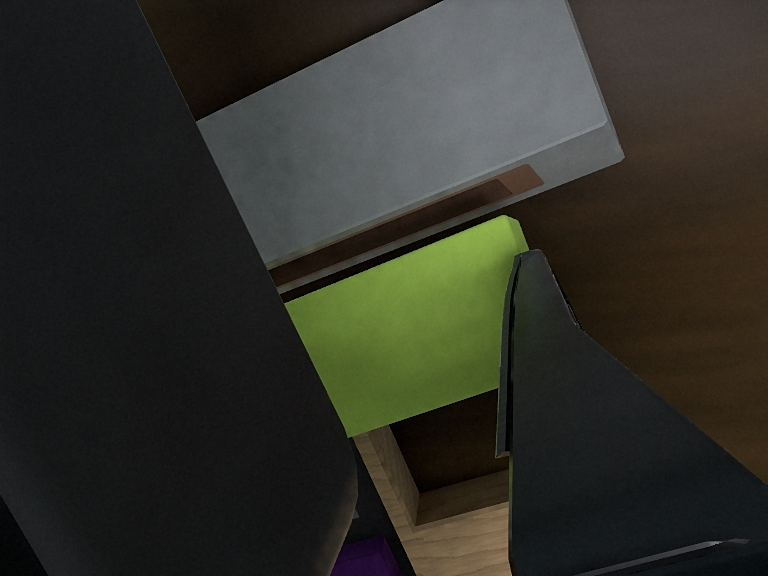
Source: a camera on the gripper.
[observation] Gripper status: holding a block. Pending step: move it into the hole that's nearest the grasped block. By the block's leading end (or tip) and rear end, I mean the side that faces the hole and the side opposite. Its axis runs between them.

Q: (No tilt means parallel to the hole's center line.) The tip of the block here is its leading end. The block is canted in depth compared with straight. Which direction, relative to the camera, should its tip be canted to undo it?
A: Away from the camera

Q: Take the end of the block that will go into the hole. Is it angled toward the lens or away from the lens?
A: Toward the lens

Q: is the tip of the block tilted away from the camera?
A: no

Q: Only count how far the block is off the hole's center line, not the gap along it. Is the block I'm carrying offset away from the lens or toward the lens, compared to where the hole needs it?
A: It's offset toward the lens.

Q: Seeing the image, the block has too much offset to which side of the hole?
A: The left

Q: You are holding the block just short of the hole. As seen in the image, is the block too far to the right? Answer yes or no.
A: No

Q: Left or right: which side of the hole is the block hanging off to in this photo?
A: left

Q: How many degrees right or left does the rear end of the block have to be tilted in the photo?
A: 4° left.

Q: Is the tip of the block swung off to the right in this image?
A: No.

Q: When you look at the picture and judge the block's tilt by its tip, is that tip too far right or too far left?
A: The tip is too far left.
